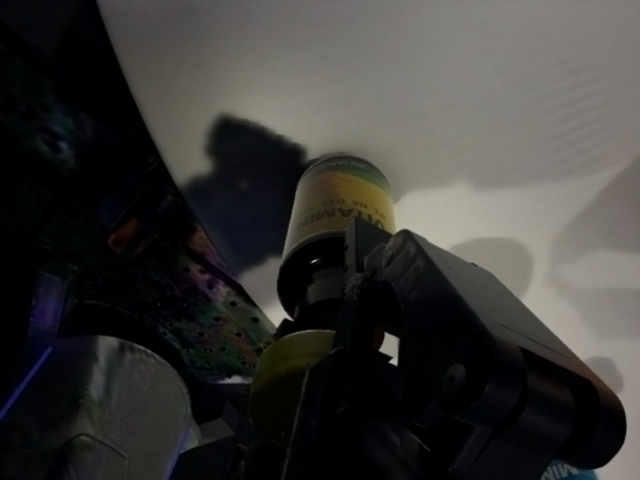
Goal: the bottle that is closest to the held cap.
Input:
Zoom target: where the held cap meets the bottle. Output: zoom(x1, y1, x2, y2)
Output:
zoom(230, 230, 440, 440)
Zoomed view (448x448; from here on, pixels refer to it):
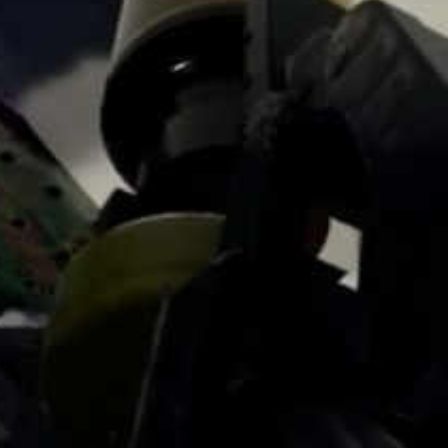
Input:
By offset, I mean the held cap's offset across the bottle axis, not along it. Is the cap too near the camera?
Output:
Yes
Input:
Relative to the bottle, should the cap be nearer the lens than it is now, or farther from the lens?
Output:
Farther
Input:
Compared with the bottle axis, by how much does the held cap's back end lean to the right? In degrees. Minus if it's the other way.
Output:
1
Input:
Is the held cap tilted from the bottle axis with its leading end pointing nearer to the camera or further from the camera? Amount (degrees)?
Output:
0°
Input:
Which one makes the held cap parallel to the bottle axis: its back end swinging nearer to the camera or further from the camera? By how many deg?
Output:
0°
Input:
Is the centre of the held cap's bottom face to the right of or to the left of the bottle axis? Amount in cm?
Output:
left, 0.5 cm
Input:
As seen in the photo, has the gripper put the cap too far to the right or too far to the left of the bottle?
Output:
It has put it too far to the left.
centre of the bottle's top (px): [231, 221]
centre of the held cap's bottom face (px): [193, 316]
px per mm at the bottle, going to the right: 6.1
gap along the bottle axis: 2.5 cm
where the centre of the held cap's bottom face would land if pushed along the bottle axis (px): [202, 197]
